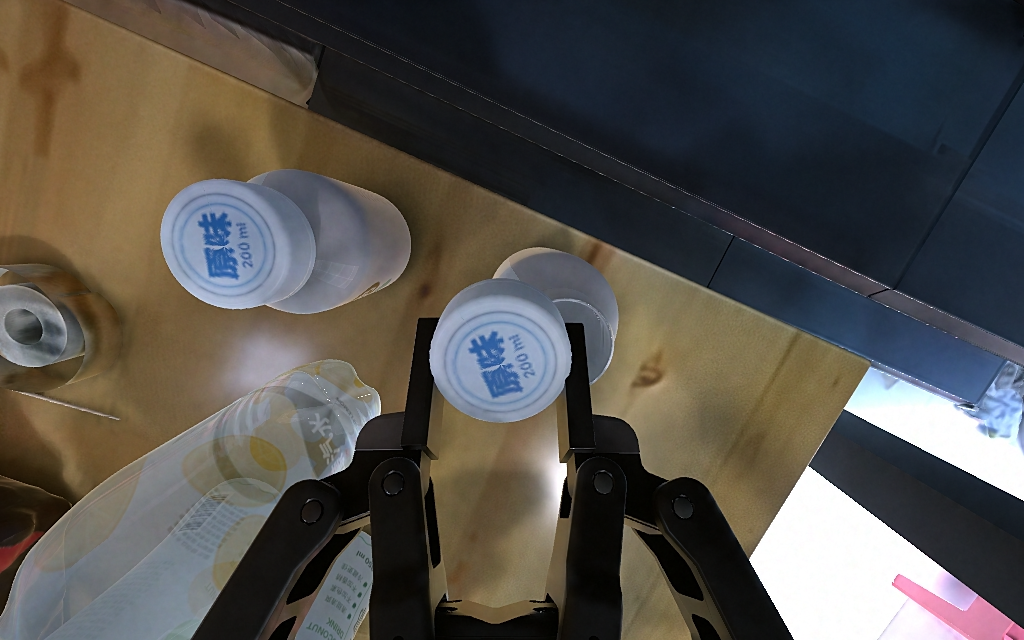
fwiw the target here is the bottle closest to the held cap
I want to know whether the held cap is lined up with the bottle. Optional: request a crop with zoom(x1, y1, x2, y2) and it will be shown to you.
zoom(320, 50, 730, 460)
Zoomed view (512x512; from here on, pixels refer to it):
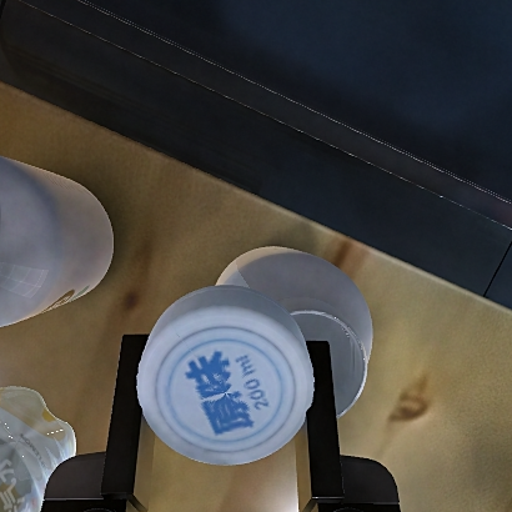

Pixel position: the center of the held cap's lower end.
[226, 361]

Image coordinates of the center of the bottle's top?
[304, 369]

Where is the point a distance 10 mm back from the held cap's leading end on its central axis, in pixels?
[226, 379]

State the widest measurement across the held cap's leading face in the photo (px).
160

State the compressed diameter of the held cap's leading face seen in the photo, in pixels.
146

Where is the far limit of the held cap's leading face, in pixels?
[246, 429]

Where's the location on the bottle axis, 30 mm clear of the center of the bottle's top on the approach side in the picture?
[325, 409]

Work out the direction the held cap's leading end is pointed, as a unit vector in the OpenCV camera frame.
[-0.01, -0.35, 0.94]

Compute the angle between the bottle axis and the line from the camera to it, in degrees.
18

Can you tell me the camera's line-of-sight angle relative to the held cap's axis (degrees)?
23

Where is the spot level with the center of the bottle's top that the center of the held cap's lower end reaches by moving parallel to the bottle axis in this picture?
[227, 356]

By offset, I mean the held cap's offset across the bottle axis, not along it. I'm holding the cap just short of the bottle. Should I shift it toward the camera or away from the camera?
I should shift it away from the camera.

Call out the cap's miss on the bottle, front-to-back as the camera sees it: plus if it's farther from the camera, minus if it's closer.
-8.8 mm

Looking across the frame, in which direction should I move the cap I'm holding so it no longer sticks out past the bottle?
To the right.

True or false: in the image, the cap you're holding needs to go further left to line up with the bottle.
False

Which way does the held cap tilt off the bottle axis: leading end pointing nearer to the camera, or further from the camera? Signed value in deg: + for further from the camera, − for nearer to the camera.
-8

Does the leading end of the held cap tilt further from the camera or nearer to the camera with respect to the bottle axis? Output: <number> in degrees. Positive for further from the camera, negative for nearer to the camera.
-8

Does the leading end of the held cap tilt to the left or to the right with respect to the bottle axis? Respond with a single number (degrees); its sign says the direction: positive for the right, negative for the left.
+3

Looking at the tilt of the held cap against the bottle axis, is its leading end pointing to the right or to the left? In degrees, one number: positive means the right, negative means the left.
+3
